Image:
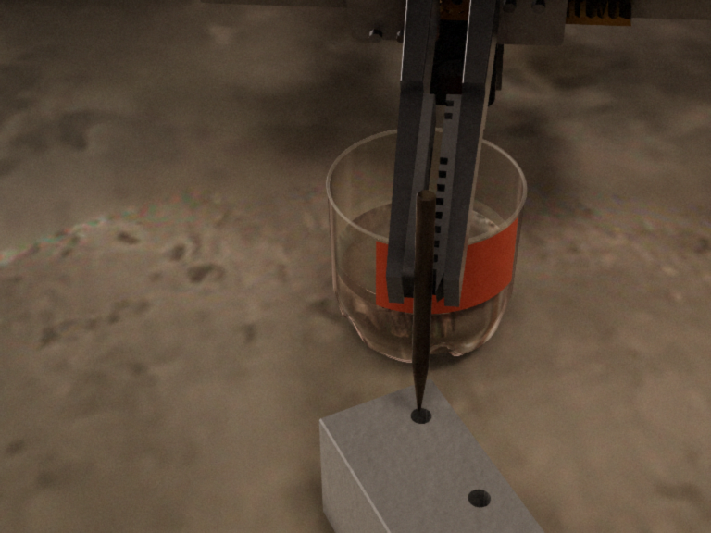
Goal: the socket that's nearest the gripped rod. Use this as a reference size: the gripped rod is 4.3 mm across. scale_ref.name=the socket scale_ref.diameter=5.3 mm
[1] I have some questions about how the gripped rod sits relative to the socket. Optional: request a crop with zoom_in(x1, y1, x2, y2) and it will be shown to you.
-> zoom_in(330, 330, 490, 490)
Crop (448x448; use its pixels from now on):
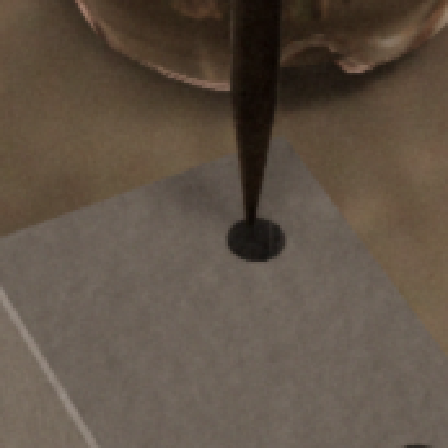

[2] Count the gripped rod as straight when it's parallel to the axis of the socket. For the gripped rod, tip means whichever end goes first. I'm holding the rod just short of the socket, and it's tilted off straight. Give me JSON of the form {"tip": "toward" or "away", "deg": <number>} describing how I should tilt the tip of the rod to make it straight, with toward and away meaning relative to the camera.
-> {"tip": "away", "deg": 4}

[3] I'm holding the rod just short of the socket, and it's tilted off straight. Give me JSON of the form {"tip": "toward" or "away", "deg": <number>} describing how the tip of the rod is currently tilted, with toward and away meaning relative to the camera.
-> {"tip": "toward", "deg": 4}

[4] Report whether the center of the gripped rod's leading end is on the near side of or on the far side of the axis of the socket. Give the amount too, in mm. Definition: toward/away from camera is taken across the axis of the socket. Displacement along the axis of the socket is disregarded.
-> 2 mm to the far side

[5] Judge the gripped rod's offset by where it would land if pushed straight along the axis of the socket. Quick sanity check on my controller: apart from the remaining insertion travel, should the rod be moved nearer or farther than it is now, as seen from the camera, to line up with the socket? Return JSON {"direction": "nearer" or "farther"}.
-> {"direction": "nearer"}

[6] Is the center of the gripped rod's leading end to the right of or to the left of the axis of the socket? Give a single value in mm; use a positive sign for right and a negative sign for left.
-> -1

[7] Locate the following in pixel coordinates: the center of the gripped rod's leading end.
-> (250, 223)

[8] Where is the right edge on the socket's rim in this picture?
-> (286, 240)

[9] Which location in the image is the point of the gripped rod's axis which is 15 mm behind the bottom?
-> (254, 99)

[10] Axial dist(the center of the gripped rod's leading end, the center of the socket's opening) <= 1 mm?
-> Yes

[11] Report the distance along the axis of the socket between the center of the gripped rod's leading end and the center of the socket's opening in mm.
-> 0 mm

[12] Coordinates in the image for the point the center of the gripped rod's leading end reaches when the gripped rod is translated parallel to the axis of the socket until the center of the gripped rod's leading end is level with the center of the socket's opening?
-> (250, 225)
